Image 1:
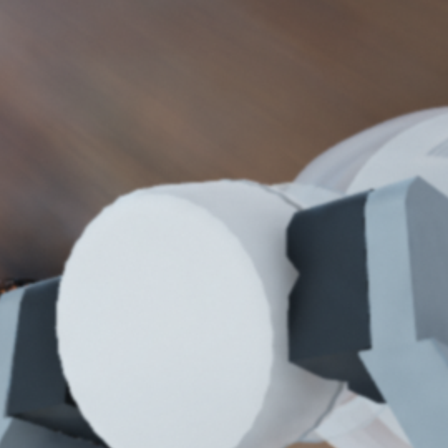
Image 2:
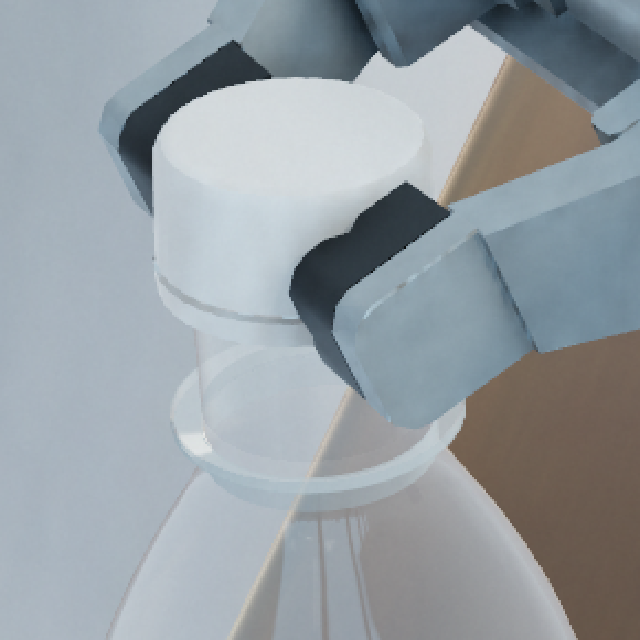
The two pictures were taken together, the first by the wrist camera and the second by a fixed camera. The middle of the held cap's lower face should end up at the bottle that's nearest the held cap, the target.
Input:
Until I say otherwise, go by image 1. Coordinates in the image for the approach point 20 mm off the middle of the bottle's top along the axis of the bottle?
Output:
(203, 319)
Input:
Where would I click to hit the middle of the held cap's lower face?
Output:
(247, 311)
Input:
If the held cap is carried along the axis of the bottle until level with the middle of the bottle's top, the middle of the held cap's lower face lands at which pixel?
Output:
(308, 305)
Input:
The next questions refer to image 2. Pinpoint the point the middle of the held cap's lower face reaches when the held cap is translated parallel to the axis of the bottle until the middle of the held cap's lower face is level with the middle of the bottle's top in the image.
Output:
(305, 389)
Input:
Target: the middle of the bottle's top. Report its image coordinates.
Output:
(317, 398)
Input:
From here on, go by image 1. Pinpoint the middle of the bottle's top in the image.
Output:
(293, 309)
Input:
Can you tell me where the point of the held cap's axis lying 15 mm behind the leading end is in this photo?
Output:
(173, 326)
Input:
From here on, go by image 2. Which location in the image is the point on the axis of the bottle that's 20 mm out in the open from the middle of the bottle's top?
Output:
(304, 245)
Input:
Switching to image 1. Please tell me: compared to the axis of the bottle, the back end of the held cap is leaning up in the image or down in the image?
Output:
Down
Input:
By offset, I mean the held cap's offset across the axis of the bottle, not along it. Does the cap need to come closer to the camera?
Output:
No.
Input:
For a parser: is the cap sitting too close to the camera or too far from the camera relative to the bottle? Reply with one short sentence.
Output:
It is too close to the camera.
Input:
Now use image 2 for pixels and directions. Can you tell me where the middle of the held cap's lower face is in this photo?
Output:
(296, 280)
